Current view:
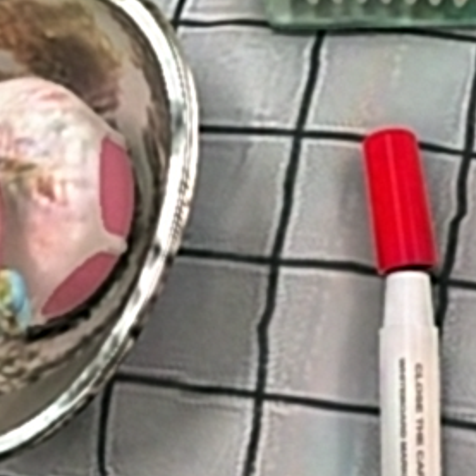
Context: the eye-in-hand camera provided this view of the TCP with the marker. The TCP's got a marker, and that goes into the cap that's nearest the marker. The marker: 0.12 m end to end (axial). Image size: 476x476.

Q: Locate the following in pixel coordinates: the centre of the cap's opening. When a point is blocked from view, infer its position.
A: (408, 269)
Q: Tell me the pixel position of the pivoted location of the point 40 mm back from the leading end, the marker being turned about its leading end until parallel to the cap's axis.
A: (429, 428)
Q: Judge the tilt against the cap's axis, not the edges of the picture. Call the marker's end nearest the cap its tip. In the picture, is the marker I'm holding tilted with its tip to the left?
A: No
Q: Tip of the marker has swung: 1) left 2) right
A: 2
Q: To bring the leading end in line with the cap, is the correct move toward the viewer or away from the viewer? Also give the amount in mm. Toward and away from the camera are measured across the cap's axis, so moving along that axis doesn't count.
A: Unclear from this view: somewhere between 4.0 mm toward and 10.0 mm away. A closer look or another angle would help.
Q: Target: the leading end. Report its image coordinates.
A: (407, 276)
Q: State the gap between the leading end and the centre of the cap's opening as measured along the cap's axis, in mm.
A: 2.1 mm
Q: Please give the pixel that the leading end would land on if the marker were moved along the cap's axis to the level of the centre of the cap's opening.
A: (406, 268)
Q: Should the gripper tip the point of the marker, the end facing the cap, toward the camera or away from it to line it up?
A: Toward the camera
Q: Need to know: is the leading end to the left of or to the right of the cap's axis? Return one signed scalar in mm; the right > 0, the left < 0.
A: -0.4
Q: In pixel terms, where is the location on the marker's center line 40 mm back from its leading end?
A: (410, 431)
